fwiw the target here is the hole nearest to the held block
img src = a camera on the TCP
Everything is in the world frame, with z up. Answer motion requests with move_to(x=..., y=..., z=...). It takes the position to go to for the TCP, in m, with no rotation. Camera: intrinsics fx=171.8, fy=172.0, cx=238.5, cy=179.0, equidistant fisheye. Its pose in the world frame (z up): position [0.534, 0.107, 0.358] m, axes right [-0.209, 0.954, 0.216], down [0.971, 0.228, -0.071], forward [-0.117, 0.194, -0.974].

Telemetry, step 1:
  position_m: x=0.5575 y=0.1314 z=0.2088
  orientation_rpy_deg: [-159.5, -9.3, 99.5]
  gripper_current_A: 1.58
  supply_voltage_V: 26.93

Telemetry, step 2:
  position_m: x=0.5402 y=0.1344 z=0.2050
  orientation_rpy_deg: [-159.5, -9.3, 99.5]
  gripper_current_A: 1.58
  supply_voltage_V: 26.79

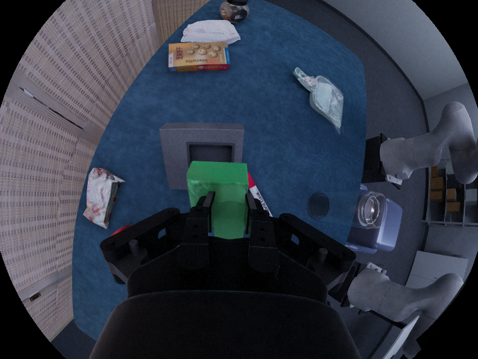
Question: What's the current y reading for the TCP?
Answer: 0.1344
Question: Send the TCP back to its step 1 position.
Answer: move_to(x=0.5575, y=0.1314, z=0.2088)
